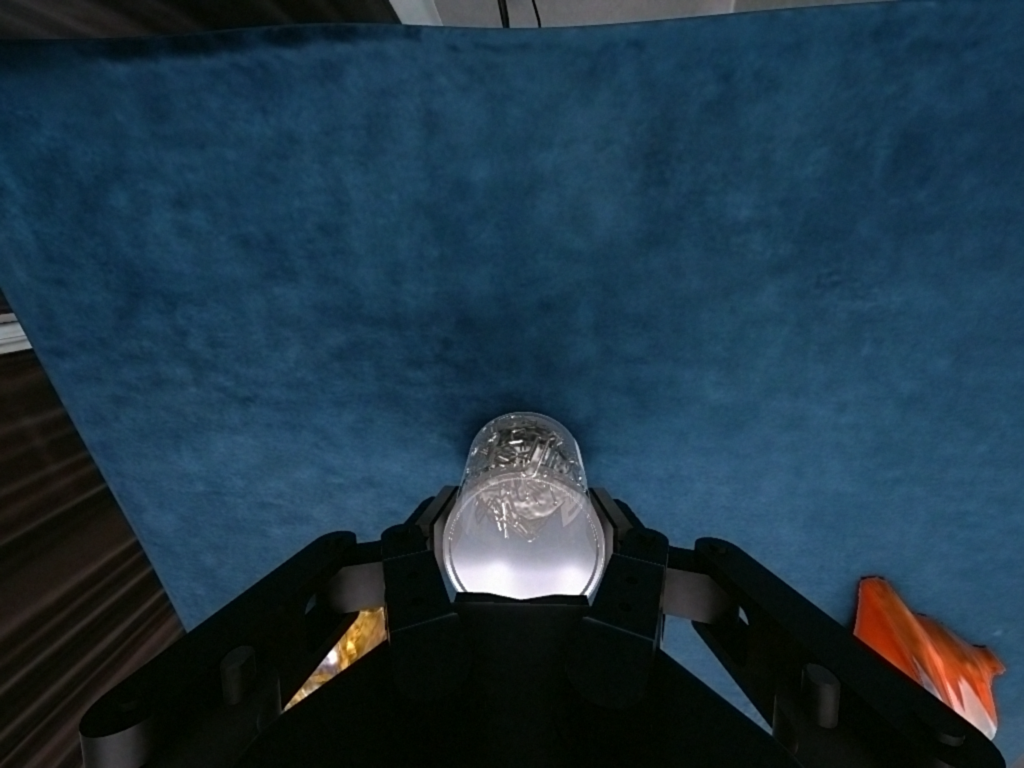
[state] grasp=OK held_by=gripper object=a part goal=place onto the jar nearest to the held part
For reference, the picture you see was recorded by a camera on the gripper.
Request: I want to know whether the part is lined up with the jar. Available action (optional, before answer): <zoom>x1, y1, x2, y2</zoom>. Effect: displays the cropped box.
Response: <zoom>430, 440, 670, 680</zoom>
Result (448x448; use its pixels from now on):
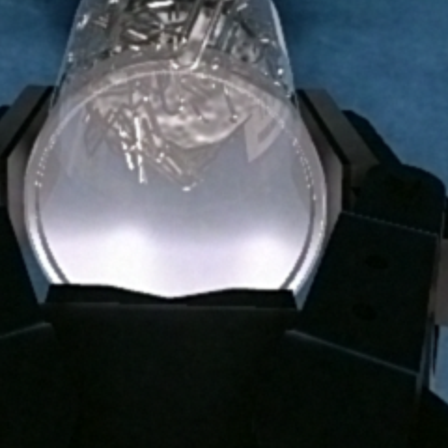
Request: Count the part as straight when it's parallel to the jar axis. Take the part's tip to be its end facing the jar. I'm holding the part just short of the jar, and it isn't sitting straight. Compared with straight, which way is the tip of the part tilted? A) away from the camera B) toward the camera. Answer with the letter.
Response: A
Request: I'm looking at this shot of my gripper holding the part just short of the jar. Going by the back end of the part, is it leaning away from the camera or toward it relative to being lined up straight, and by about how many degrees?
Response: Toward the camera, 18°
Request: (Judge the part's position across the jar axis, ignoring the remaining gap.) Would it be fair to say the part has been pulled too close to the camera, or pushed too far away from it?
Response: pushed
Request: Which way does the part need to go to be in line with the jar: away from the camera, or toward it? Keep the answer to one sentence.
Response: It needs to go toward the camera.
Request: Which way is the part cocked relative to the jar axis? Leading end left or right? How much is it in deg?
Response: 0 degrees
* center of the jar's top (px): (173, 128)
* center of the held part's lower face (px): (174, 182)
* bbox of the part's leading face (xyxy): [33, 43, 317, 316]
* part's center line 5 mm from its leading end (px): (173, 195)
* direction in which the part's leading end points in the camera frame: [0.05, -0.08, 1.00]
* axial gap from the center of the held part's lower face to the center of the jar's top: 12.0 mm
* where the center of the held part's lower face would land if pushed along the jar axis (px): (175, 139)
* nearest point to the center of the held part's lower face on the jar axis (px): (172, 170)
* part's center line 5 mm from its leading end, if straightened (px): (173, 202)
